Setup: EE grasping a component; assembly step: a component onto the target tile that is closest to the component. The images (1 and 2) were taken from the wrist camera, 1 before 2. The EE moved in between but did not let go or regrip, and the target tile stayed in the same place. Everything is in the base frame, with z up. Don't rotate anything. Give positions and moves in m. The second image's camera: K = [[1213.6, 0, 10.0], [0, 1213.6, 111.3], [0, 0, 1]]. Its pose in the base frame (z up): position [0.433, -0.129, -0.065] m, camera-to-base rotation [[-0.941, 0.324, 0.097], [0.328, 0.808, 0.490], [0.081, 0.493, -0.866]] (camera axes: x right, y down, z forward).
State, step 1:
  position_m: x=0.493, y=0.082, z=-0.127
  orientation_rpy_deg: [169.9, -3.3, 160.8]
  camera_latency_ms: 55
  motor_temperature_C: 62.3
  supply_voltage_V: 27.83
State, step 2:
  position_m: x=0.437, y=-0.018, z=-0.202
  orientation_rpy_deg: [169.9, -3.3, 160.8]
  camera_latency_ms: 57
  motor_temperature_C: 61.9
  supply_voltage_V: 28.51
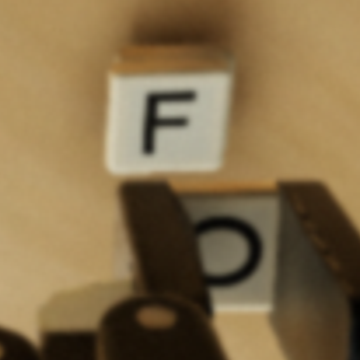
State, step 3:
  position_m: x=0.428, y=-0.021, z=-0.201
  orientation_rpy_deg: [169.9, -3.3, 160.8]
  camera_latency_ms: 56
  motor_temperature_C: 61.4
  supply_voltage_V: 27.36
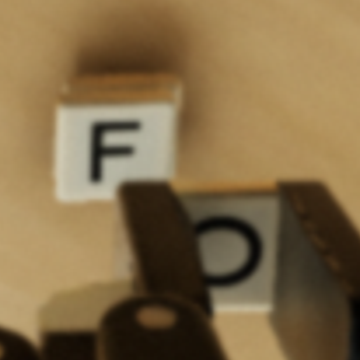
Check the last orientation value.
[169.9, -3.3, 160.8]
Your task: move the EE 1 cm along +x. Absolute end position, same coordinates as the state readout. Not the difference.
x=0.438, y=-0.021, z=-0.201
